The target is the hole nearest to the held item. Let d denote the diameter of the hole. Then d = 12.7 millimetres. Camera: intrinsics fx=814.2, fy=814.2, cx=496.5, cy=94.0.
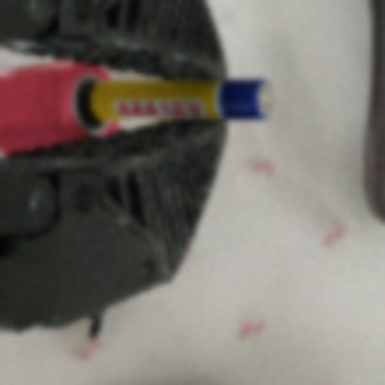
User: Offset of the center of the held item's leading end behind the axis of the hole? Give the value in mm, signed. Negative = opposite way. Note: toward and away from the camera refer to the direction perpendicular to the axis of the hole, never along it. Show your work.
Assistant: Leading end at [102, 100], hole at [92, 104]
Gap along the axis ≈ 3.9 mm
Pushed straight in, it lands at [88, 102]
Its miss has a component of 4.0 px toward the viewer
Scale that way ≈ 2.58 px/mm
Offset = 4.0 / 2.58 = 1.6 mm
Answer: -1.6
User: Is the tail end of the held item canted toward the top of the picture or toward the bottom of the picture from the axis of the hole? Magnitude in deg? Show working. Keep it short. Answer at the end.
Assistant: Leading end at [102, 100]
30 mm back along its center line: [213, 99]
If it were straight, that would be at [214, 85]
The difference has a component of 13.8 px toward the bottom of the picture
At about 4.12 px/mm, that's 13.8 / 4.12 = 3.3 mm
Its tail end leans asin(3.3 / 30) = 6° that way, so its leading end points toward the top of the picture
Answer: 6 deg down
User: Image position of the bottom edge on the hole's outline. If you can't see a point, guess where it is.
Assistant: [96, 129]
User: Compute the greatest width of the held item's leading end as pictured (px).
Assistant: 41
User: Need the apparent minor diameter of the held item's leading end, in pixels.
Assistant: 27
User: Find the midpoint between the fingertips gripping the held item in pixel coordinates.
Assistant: [199, 99]
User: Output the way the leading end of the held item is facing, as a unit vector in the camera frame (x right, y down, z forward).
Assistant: [-0.98, 0.01, 0.18]
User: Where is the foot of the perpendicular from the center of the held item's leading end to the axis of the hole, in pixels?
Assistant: [106, 102]
